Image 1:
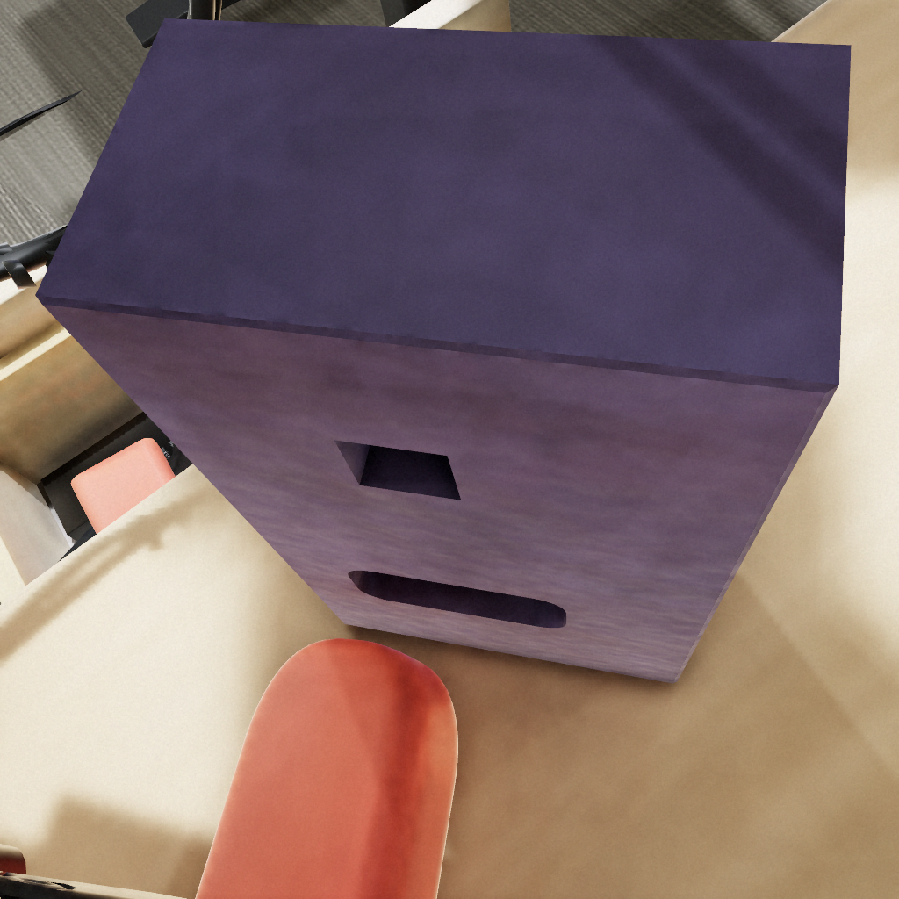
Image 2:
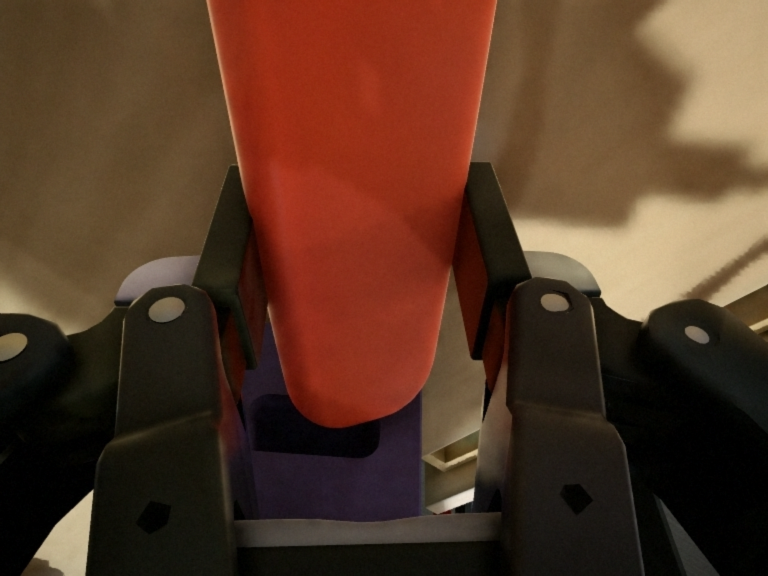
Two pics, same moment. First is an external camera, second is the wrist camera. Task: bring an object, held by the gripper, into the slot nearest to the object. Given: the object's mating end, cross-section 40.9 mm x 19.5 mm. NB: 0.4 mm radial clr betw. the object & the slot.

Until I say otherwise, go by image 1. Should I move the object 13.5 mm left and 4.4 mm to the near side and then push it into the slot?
No. That move goes the wrong way. Twist the object 23 deg clockwise, as seen from its back end. Shift the object 13.5 mm right and 4.4 mm to the near side. Then slide it straight in.
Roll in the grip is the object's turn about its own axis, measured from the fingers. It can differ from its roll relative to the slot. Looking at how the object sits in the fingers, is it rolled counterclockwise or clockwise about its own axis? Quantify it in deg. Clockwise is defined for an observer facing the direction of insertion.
16 deg counterclockwise
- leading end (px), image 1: (373,648)
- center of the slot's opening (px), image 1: (457,599)
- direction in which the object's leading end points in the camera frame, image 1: [0.20, -0.89, 0.40]
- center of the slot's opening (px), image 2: (312,424)
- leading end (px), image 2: (359,400)
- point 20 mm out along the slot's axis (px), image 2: (307,383)
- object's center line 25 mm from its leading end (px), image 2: (358,343)
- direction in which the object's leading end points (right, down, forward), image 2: [-0.03, 0.74, 0.67]
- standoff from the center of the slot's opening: 11.6 mm
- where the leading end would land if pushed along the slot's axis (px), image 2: (359,423)
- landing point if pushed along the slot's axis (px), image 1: (387,589)
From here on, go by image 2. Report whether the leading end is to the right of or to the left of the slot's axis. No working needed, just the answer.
right
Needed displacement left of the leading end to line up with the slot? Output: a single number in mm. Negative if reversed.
14.2
